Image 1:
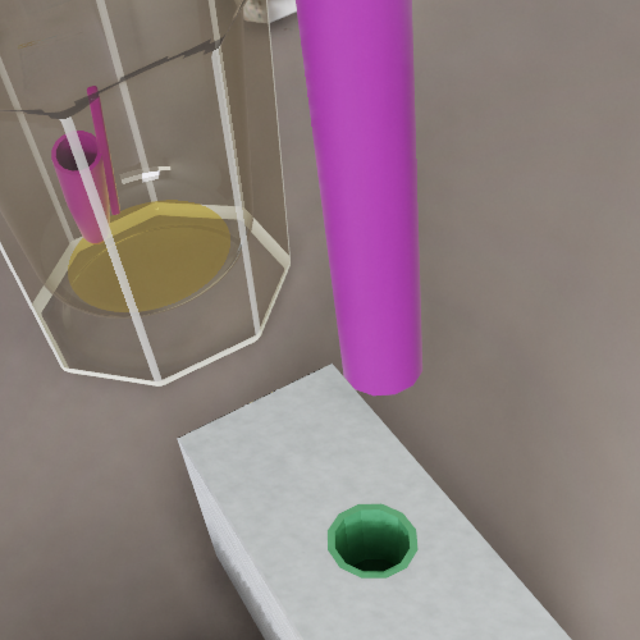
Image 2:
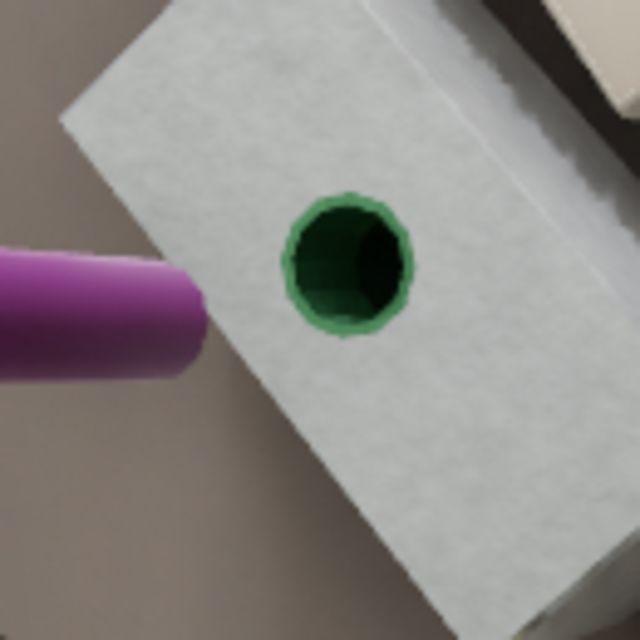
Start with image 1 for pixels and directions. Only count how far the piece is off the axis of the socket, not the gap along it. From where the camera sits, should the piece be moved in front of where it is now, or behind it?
in front
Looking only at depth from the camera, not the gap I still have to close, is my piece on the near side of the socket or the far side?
It's on the far side.
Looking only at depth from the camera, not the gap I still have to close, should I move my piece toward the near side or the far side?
Toward the near side.
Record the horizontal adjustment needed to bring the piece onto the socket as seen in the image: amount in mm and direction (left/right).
2.7 mm left
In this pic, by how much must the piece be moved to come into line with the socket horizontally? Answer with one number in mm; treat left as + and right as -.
+2.7 mm
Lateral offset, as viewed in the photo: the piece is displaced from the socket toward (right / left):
Right
